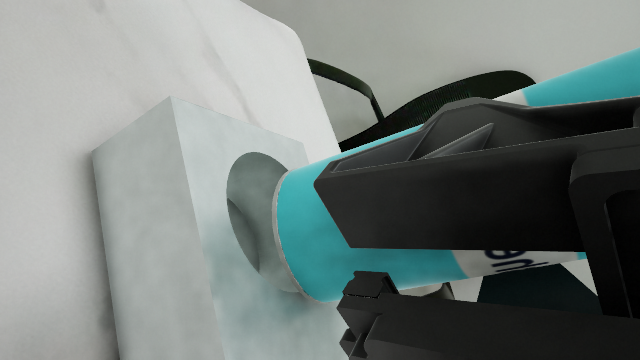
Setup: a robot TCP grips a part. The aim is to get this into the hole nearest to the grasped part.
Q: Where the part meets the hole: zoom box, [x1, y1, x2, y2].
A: [160, 60, 460, 360]
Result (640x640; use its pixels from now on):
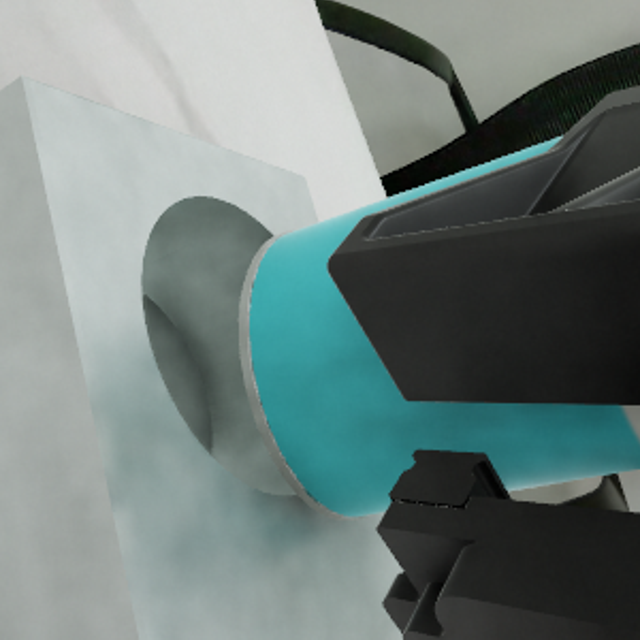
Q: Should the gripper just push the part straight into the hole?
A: Not yet. Tilt the part's tail end 6 degrees up in the image, pivoting on its leading end. Move the part 12.0 mm up in the image and 15.9 mm toward the camera. Then push it straight in.
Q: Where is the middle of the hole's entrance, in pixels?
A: [255, 338]
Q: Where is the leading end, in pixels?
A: [327, 370]
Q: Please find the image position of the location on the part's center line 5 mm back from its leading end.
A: [346, 365]
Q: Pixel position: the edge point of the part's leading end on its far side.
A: [383, 343]
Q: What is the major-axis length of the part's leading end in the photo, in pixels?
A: 295 px
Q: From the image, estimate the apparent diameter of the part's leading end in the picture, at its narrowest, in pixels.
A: 146 px
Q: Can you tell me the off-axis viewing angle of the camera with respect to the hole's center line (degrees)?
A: 58 degrees
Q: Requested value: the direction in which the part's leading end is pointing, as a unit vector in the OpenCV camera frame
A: [-0.85, 0.28, 0.45]
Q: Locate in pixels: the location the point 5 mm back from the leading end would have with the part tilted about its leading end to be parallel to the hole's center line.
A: [345, 363]
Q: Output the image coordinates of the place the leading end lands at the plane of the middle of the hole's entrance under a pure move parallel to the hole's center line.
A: [313, 376]
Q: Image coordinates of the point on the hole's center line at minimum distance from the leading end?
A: [270, 332]
